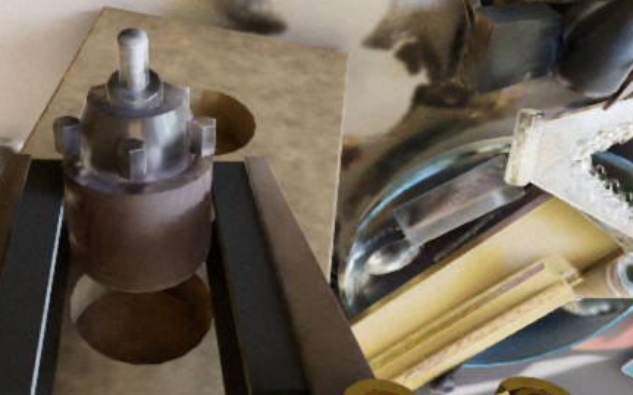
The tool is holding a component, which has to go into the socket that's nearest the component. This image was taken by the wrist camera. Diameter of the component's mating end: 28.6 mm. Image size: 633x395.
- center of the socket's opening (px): (142, 305)
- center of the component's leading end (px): (141, 254)
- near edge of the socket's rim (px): (137, 365)
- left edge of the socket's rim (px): (70, 299)
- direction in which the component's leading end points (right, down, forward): [0.00, 0.83, 0.56]
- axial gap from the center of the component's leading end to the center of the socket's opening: 5.8 mm
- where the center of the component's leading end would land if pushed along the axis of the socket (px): (139, 272)
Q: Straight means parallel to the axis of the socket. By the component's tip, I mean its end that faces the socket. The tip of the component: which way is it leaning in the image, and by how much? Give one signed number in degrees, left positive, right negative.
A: -5°
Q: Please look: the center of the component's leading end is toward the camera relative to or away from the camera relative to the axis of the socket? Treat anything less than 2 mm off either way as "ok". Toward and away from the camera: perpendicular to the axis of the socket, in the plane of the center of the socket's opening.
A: away
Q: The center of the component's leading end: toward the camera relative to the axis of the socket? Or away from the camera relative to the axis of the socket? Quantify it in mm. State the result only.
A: 8.9 mm away
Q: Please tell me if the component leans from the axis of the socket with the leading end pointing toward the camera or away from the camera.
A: toward
